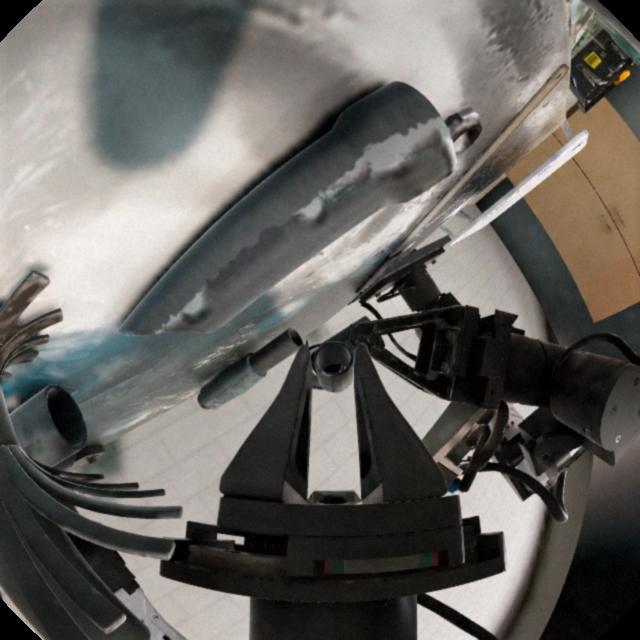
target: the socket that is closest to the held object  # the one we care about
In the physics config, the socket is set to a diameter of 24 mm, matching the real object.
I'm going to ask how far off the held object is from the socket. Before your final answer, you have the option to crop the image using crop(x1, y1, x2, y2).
crop(260, 310, 390, 440)
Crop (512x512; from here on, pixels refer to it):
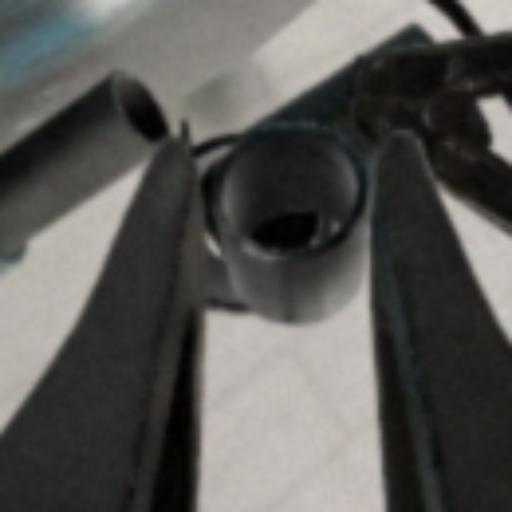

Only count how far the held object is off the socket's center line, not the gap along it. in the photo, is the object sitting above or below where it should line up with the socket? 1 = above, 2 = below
2

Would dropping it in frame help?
No

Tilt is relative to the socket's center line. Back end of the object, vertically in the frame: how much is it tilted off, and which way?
28°, up

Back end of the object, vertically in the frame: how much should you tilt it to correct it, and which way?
28°, down

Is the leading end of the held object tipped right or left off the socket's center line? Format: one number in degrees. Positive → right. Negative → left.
2

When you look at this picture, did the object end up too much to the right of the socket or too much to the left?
right

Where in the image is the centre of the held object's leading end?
[297, 264]

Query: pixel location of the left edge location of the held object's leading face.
[229, 265]

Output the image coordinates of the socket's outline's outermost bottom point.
[241, 305]

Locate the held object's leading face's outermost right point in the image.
[366, 263]

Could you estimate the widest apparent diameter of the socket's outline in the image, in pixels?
161 px

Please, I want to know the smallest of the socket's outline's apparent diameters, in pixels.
158 px

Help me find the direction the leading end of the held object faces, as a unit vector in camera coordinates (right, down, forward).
[0.09, 0.55, 0.83]

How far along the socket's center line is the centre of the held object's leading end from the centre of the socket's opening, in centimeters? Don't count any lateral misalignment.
Can't tell exactly when looking along the axis: about 0.4 to 2.3 cm. A side view would settle it.

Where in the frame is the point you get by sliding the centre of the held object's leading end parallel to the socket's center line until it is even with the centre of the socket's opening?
[298, 256]
